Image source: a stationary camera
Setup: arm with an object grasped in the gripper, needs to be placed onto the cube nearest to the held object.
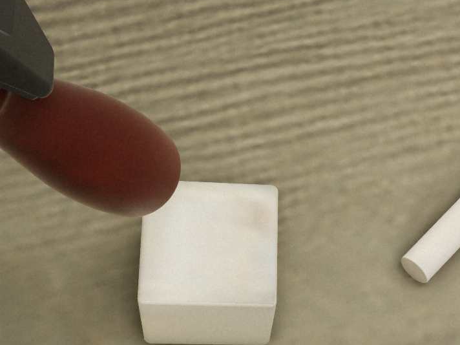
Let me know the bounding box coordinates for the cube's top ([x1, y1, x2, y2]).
[136, 177, 277, 305]
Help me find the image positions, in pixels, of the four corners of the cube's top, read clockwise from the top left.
[144, 177], [277, 182], [275, 305], [136, 302]
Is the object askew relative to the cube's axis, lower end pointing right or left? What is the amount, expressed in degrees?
22.4° right
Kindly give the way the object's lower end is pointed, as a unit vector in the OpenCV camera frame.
[0.21, 0.15, 0.97]
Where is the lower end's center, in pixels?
[138, 171]
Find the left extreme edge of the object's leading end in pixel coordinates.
[93, 179]
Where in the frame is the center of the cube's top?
[209, 240]
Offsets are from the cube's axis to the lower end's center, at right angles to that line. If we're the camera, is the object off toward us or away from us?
toward us
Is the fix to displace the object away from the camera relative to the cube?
Yes
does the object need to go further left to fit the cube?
no
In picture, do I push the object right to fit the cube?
Yes
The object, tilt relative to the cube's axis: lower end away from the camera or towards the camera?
Away
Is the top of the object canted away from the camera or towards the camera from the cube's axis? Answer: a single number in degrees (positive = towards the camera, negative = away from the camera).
10.5
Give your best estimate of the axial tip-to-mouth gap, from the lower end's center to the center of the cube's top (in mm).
38
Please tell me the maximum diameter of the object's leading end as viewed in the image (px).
96
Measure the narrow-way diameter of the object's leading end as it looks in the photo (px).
87
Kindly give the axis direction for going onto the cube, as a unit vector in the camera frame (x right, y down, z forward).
[-0.16, 0.37, 0.92]
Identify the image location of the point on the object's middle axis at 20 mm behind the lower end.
[85, 144]
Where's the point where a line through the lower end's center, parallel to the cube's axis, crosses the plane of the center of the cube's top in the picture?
[149, 249]
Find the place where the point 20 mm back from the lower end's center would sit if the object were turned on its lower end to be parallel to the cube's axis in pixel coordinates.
[130, 119]
